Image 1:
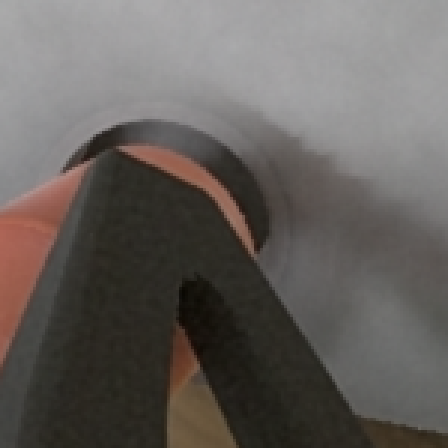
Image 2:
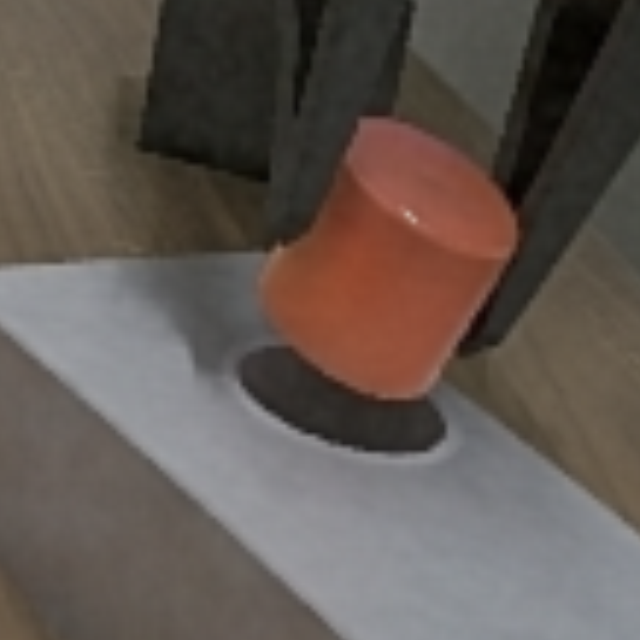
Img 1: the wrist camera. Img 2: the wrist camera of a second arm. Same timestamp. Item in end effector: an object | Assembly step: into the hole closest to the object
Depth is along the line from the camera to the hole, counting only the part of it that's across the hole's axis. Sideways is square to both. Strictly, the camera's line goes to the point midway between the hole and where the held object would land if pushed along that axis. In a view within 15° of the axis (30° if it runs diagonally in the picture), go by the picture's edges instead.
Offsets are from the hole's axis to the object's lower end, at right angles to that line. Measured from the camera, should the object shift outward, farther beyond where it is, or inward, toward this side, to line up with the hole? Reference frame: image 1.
Outward
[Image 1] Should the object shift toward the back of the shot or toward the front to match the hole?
Toward the back
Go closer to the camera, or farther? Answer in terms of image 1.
Farther.
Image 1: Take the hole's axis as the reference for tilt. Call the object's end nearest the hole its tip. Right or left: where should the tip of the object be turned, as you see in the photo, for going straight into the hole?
left
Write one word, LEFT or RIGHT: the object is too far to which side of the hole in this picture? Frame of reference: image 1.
RIGHT
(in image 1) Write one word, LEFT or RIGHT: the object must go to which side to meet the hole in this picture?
LEFT
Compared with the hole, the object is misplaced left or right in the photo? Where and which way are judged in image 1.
Right
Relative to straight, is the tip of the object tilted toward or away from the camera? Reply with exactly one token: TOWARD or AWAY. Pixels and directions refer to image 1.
TOWARD
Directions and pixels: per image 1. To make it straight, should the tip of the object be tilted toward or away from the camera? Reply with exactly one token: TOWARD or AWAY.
AWAY
